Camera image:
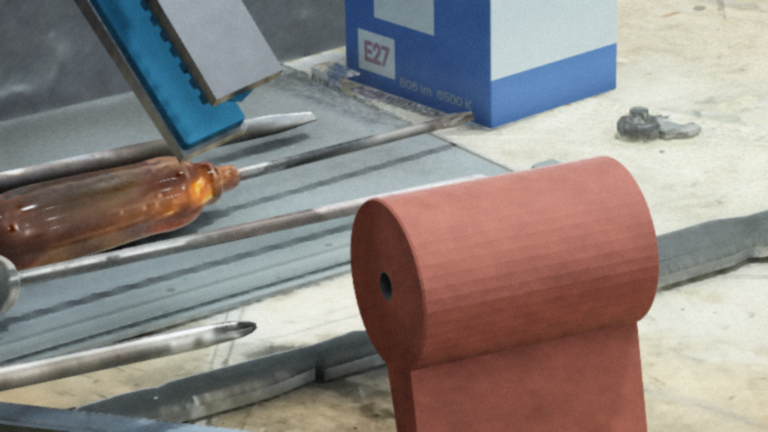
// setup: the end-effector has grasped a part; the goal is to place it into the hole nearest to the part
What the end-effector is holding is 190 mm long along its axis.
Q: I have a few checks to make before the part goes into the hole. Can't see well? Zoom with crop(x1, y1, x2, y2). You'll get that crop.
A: crop(130, 2, 560, 432)
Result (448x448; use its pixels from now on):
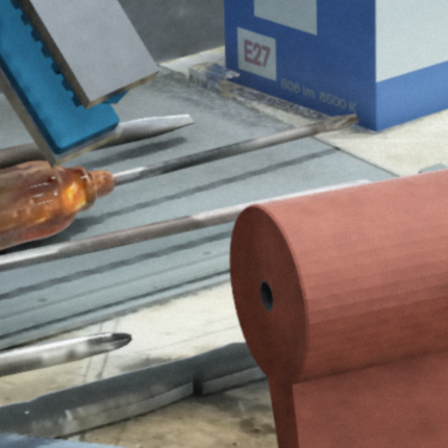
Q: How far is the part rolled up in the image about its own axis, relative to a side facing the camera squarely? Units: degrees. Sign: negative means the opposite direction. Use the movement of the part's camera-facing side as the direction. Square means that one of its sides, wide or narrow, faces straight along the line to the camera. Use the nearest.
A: -9
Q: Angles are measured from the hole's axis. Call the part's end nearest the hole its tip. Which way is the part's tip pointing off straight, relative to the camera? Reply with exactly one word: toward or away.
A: away
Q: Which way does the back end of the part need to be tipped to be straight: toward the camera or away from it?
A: The back end needs to be tipped away from the camera.
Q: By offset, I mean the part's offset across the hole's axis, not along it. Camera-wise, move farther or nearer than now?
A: Farther
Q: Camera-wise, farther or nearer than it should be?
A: Nearer
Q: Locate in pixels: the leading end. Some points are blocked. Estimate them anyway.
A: [131, 336]
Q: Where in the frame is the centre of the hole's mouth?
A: [266, 295]
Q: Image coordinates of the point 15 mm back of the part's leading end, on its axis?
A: [67, 350]
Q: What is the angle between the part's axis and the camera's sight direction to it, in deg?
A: 68
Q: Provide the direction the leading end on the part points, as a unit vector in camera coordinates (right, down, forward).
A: [0.88, -0.17, 0.44]
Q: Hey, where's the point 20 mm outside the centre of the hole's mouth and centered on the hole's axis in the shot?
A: [182, 312]
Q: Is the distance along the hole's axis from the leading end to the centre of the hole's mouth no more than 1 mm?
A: no
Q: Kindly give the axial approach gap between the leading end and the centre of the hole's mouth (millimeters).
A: 33.0
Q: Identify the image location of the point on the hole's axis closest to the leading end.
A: [126, 324]
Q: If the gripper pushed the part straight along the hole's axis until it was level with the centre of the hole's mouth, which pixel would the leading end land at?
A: [271, 308]
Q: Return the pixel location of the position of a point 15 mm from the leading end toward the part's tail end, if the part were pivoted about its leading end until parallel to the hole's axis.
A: [65, 350]
